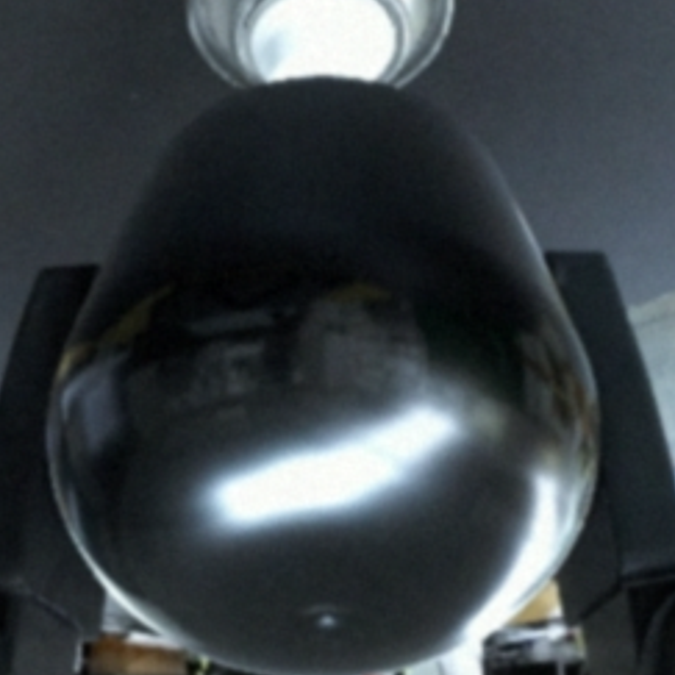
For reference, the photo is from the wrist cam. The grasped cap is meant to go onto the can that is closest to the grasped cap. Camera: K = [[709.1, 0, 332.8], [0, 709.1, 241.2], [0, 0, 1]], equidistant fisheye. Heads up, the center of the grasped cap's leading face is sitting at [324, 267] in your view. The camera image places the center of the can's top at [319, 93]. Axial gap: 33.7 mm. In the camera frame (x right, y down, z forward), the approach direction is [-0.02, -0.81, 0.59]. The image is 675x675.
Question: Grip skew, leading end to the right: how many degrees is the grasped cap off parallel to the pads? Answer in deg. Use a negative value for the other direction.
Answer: -1

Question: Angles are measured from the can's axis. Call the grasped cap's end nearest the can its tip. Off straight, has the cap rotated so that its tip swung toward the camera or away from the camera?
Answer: Away from the camera

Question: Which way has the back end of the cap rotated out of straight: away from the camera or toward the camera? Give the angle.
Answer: Toward the camera, 25°

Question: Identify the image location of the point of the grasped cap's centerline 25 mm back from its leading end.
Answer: [324, 390]

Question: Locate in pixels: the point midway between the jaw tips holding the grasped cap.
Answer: [321, 291]

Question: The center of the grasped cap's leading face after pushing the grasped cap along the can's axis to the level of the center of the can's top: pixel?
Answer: [321, 97]

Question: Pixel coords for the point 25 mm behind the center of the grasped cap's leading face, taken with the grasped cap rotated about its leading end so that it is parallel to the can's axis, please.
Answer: [327, 445]

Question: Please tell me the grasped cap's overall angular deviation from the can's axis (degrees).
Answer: 25
